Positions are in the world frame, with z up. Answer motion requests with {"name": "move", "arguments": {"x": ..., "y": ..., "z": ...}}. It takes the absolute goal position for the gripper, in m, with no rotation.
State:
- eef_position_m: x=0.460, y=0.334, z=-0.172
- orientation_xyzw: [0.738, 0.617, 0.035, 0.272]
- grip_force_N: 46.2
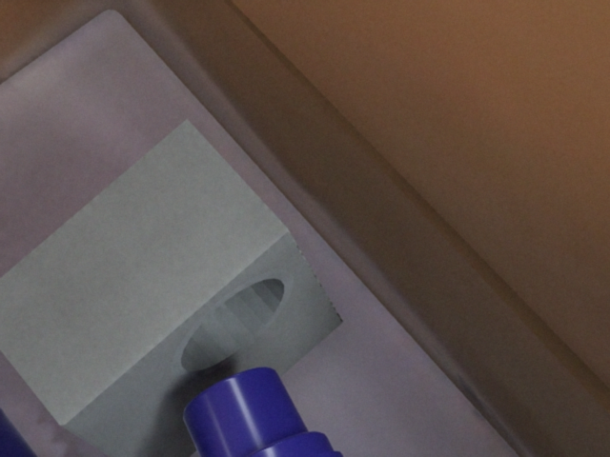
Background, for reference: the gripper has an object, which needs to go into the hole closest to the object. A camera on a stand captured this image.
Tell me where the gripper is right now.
x=0.460, y=0.334, z=-0.172
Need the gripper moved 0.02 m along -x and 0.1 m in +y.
{"name": "move", "arguments": {"x": 0.440, "y": 0.434, "z": -0.172}}
